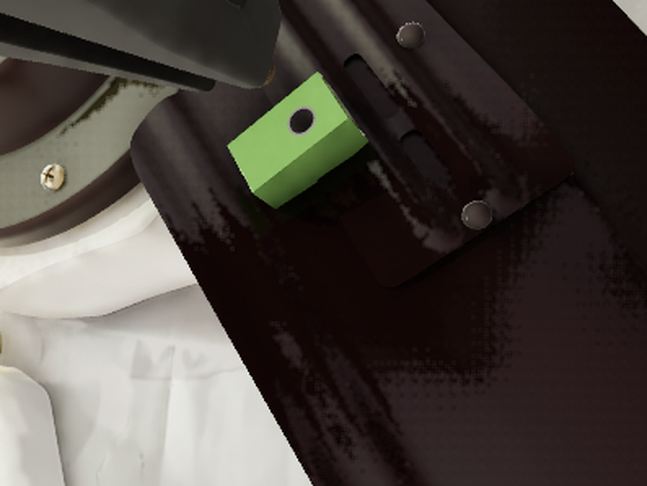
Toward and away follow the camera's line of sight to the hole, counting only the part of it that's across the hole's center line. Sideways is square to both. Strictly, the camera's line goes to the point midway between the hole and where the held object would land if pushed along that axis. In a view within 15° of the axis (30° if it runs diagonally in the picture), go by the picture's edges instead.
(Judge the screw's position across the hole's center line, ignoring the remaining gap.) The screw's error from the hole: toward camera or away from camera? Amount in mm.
Away from camera, 1.0 mm.
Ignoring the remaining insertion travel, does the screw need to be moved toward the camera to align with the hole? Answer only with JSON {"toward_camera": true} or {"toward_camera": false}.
{"toward_camera": true}
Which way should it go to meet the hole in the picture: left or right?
Left
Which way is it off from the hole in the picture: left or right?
Right
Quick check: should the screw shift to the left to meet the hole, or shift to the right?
It should shift to the left.
